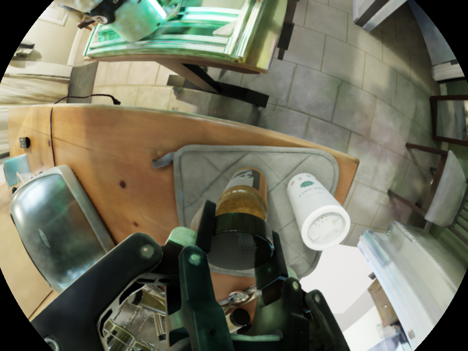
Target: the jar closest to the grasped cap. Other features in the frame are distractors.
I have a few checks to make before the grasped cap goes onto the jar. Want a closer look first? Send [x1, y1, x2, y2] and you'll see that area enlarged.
[170, 170, 310, 310]
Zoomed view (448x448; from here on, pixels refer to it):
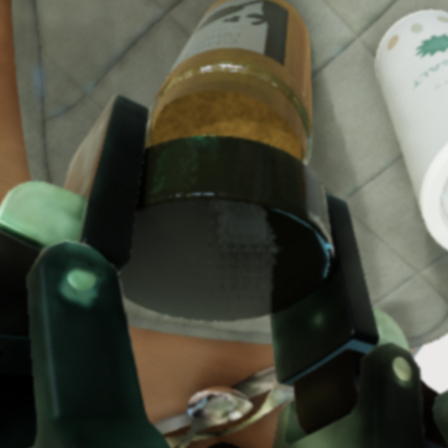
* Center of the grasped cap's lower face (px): (214, 213)
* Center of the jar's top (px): (225, 149)
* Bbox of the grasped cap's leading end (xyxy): [103, 134, 326, 270]
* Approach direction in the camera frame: [0.16, -0.28, 0.95]
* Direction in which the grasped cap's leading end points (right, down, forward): [0.04, -0.53, 0.85]
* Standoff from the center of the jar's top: 30.0 mm
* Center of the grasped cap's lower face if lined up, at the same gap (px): (205, 223)
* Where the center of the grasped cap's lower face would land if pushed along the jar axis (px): (232, 140)
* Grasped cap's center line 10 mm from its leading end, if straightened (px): (206, 244)

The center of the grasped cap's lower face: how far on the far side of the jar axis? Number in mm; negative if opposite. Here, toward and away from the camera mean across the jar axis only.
-3.1

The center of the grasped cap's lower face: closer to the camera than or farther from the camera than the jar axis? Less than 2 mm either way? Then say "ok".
Closer

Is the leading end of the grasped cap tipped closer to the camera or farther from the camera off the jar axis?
Closer

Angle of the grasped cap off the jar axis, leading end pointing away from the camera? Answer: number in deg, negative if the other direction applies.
-13.9

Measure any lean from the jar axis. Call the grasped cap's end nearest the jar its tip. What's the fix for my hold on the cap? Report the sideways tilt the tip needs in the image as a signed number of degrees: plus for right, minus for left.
9.8°
